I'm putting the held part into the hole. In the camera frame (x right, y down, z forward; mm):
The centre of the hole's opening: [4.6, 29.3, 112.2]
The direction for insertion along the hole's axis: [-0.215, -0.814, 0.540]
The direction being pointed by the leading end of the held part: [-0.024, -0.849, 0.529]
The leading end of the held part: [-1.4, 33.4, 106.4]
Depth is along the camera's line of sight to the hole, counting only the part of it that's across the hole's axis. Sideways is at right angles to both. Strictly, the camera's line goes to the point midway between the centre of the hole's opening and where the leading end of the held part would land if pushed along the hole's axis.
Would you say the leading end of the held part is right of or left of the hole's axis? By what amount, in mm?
left, 7 mm
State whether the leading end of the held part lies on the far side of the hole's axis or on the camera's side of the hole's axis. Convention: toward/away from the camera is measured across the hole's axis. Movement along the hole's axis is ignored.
camera's side
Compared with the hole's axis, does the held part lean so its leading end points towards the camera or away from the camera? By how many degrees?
towards, 1°
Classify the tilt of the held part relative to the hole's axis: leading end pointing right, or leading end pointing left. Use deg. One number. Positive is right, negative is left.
+11
